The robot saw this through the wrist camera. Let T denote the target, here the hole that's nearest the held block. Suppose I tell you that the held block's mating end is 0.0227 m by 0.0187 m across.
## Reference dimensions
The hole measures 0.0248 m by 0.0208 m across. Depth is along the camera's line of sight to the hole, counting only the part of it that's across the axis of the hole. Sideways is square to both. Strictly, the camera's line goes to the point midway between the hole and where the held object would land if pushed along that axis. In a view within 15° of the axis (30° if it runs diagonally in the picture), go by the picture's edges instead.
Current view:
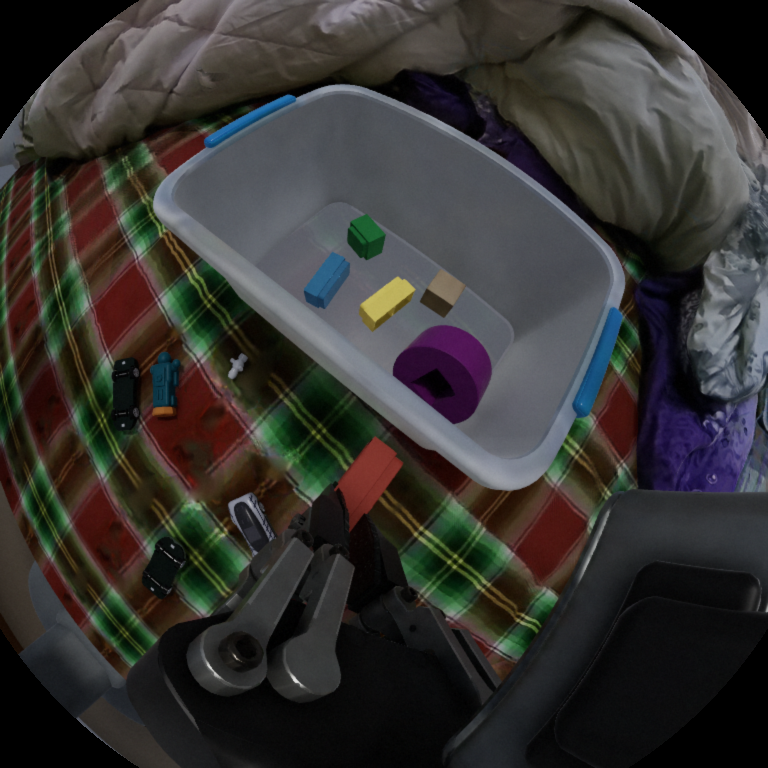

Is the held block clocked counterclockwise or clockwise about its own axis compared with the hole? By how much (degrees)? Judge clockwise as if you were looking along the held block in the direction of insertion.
Counterclockwise, 15°
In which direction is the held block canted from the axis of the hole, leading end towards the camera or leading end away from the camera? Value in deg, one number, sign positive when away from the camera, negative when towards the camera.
-19
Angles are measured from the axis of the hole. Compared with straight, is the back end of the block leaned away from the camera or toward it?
Away from the camera
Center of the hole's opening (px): (433, 388)
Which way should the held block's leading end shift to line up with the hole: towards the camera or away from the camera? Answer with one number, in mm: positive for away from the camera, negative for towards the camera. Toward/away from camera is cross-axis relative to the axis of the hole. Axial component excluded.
4
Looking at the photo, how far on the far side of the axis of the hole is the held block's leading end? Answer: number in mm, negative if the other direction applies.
-4
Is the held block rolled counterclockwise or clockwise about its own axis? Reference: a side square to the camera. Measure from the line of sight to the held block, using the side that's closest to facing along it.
Clockwise
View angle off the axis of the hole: 44°
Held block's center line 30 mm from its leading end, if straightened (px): (351, 495)
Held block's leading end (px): (385, 451)
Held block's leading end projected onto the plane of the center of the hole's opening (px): (436, 384)
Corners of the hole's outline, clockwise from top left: (410, 382), (436, 368), (457, 394), (430, 406)
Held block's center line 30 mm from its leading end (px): (349, 499)
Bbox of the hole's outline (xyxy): [410, 368, 457, 406]
